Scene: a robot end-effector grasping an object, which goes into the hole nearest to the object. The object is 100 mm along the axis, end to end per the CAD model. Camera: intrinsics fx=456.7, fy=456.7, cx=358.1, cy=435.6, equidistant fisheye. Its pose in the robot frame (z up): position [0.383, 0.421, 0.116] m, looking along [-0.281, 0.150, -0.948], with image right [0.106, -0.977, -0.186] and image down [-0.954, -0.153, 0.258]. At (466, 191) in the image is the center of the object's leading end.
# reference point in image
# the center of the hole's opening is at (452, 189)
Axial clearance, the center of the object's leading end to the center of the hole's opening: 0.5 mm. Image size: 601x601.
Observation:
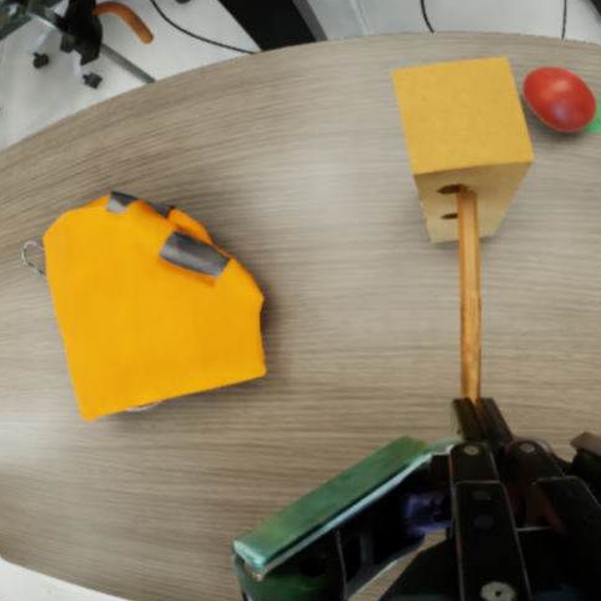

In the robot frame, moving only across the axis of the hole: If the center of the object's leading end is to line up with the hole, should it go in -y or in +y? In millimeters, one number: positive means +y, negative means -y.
+4.8
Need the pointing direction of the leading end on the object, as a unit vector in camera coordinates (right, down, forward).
[-0.04, -0.96, -0.28]
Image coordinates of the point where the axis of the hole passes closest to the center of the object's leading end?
(453, 190)
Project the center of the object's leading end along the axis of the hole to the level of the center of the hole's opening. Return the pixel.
(466, 190)
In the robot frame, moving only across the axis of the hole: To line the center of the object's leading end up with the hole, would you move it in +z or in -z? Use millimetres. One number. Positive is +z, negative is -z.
+3.9
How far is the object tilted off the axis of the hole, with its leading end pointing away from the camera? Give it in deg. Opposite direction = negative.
-0.7
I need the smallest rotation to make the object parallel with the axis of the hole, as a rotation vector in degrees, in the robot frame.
[0, 1, 7]
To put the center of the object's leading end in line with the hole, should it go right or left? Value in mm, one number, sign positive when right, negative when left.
-4.6
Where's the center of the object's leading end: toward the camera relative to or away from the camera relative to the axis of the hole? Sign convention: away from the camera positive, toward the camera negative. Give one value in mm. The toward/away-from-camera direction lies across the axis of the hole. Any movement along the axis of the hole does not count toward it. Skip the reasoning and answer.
+4.3
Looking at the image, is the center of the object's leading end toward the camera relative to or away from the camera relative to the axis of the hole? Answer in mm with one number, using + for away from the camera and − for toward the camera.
+4.3
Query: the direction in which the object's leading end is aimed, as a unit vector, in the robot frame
[0.99, 0.14, 0.02]
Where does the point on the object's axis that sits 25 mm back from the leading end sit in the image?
(469, 257)
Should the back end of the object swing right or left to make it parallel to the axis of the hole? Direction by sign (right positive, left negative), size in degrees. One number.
+7.2
